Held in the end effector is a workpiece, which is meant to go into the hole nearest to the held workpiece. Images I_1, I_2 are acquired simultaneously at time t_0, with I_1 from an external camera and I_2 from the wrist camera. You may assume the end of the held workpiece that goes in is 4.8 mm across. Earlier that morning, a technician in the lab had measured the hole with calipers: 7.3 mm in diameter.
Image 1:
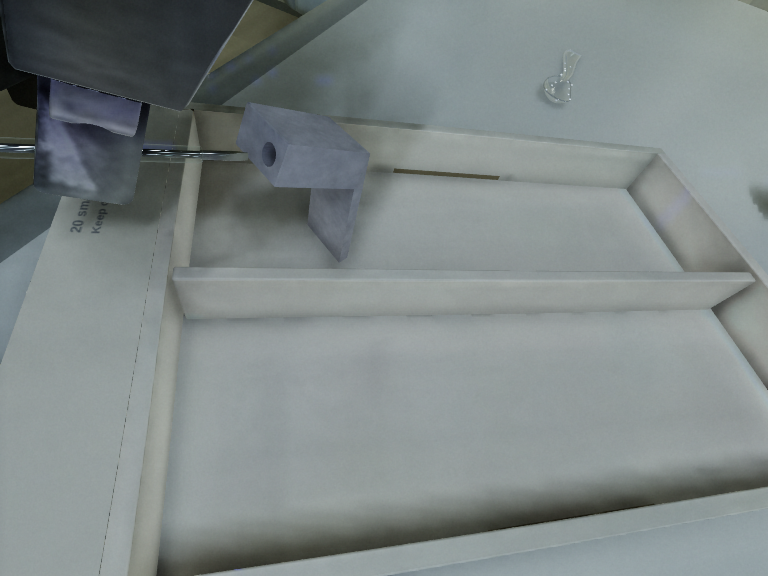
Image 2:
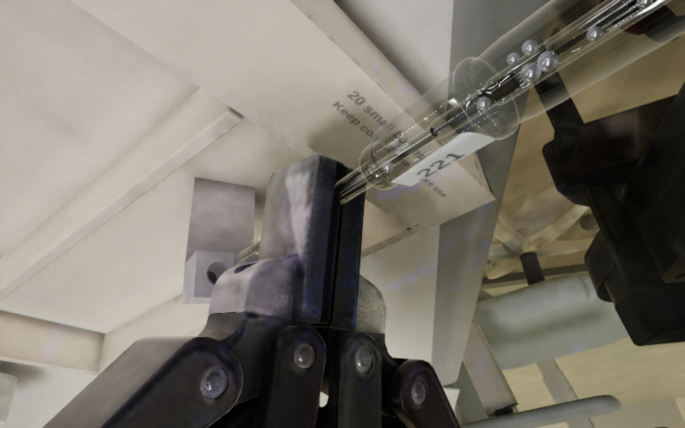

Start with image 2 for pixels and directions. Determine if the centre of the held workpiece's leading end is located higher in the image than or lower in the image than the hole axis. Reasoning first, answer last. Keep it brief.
Leading end at (234, 261), hole at (219, 273)
Gap along the axis ≈ 4.2 mm
Pushed straight in, it lands at (231, 263)
Its miss has a component of 10.4 px toward the top of the picture
Scale that way ≈ 3.23 px/mm
Offset = 10.4 / 3.23 = 3.2 mm
So: higher
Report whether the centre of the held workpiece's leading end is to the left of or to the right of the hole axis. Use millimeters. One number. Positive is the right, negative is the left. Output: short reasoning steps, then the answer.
Leading end at (234, 261), hole at (219, 273)
Gap along the axis ≈ 4.2 mm
Pushed straight in, it lands at (231, 263)
Its miss has a component of 11.9 px to the right
Scale that way ≈ 3.28 px/mm
Offset = 11.9 / 3.28 = 3.6 mm
So: 3.6
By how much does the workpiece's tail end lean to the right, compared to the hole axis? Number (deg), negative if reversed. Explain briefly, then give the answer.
Leading end at (234, 261)
50 mm back along its center line: (336, 195)
If it were straight, that would be at (281, 230)
The difference has a component of 59.5 px to the right
At about 4.26 px/mm, that's 59.5 / 4.26 = 14.0 mm
Its tail end leans asin(14.0 / 50) = 16° that way, so its leading end points to the left
So: 16
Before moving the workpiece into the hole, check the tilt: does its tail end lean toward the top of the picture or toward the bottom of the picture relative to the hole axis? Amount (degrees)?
12 degrees up
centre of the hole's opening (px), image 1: (268, 154)
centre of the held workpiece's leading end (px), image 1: (247, 156)
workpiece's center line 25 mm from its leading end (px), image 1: (155, 153)
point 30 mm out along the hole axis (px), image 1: (167, 145)
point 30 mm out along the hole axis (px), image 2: (239, 260)
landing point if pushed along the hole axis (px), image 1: (259, 157)
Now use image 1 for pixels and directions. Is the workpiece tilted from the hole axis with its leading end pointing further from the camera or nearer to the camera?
nearer
